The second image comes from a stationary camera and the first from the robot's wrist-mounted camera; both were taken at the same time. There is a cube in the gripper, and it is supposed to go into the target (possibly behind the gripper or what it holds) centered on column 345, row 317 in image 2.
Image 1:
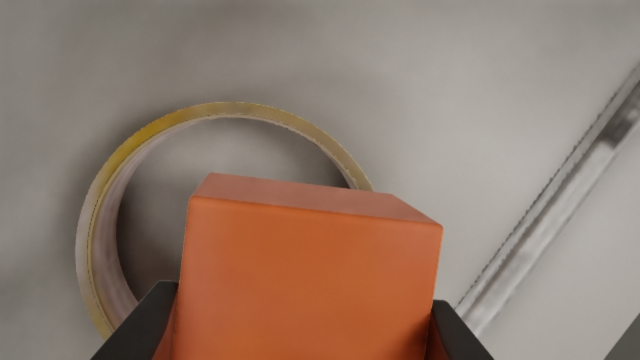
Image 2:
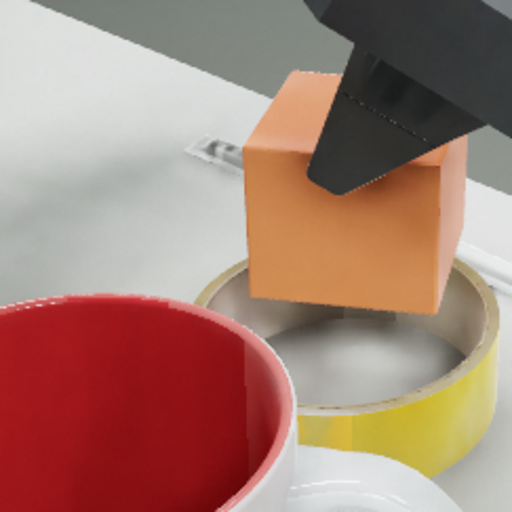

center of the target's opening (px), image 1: (236, 257)
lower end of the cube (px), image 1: (290, 278)
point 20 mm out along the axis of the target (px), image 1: (232, 276)
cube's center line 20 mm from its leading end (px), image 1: (294, 299)
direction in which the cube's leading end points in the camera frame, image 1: [-0.10, -0.11, 0.99]
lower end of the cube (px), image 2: (362, 260)
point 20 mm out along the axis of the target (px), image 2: (345, 259)
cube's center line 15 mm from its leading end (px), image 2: (362, 216)
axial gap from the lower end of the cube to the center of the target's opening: 9.9 mm
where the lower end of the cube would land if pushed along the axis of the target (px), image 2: (362, 288)
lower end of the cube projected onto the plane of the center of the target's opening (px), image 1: (289, 268)
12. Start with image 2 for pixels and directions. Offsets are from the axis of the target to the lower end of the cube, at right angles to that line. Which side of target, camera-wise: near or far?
Far.
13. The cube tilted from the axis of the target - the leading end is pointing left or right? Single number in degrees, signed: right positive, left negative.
0
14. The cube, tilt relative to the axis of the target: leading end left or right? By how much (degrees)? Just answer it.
0°
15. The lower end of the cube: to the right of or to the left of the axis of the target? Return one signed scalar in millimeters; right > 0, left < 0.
4.9
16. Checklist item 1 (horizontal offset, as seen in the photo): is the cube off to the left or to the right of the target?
Right
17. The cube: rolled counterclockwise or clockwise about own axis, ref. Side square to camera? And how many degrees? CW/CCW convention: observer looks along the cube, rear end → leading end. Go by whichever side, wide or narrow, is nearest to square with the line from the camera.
13° clockwise
